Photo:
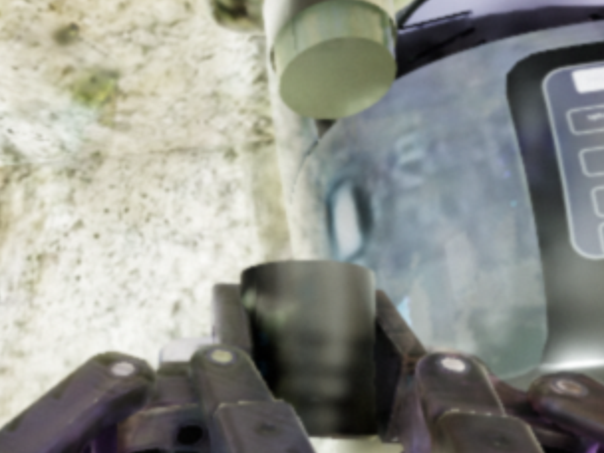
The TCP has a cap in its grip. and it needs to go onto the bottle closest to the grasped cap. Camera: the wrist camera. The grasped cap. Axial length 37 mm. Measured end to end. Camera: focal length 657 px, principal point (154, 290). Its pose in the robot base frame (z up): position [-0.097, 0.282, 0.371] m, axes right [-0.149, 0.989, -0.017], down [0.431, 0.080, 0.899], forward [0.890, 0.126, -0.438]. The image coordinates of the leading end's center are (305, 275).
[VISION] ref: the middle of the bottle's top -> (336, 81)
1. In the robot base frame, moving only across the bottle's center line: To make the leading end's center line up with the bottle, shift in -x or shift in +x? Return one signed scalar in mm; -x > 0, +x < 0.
19.0
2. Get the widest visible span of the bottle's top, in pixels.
120 px
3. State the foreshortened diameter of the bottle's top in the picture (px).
79 px
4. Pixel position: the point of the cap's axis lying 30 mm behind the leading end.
(305, 403)
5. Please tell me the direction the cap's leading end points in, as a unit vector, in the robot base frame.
[-0.25, -0.01, -0.97]
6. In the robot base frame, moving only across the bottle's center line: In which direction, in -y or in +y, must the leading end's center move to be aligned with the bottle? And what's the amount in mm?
+y, 4.6 mm
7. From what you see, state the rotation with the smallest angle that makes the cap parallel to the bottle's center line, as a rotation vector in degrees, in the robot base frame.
[0, -15, 0]
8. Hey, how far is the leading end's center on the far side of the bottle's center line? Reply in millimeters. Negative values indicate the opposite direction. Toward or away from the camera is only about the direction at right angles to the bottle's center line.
15.3
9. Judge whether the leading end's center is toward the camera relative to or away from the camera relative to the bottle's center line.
Away
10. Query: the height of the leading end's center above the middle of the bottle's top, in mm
43.5 mm
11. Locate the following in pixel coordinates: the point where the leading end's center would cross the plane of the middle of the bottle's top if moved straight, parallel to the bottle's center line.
(291, 130)
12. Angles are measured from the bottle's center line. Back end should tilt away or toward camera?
toward
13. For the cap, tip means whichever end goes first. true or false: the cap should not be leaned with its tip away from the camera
false
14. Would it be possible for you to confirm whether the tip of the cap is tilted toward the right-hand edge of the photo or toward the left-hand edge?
It is tilted toward the right-hand edge.
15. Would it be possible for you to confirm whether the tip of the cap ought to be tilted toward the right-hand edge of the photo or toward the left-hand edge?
It ought to be tilted toward the left-hand edge.
